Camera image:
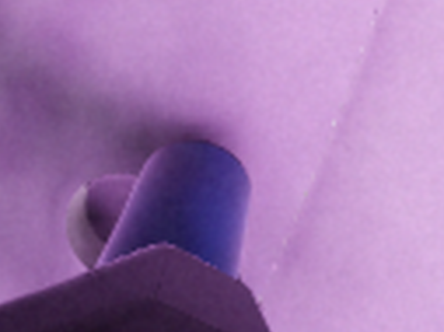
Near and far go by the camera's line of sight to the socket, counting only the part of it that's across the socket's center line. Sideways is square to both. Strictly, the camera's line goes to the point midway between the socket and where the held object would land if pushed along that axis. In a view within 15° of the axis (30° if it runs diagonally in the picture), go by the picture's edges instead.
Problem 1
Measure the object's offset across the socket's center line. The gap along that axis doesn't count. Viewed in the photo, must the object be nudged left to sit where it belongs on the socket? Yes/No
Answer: Yes
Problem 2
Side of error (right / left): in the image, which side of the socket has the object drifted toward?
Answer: Right
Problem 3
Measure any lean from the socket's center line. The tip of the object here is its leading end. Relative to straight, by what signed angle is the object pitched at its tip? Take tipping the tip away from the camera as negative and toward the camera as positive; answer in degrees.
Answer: +16°
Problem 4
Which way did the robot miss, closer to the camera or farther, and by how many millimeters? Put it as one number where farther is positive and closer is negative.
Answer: -12 mm
